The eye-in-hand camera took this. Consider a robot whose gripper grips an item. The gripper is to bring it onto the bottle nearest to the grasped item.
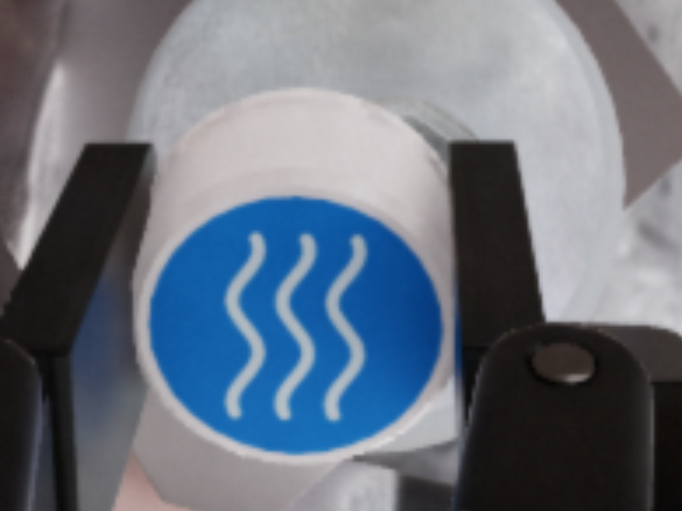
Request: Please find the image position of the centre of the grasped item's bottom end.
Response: [303, 234]

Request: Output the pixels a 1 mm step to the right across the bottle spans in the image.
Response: 9.5

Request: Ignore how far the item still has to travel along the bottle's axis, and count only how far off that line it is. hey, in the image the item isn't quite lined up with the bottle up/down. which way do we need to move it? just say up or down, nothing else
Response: down

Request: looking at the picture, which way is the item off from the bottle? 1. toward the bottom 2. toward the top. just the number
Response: 2

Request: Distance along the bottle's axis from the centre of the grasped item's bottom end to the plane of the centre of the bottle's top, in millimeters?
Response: Unclear from nearly end-on: about 0 to 13 mm. A side view would settle it.

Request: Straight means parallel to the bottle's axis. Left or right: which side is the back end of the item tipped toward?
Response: Left

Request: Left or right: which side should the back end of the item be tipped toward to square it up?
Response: Right

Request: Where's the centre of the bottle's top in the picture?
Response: [393, 230]

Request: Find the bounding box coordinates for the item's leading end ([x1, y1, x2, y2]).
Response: [144, 88, 463, 373]

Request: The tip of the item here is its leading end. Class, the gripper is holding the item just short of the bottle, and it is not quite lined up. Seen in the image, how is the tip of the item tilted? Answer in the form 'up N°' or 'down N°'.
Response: up 27°

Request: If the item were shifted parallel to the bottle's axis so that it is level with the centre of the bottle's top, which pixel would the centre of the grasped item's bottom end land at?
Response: [305, 220]
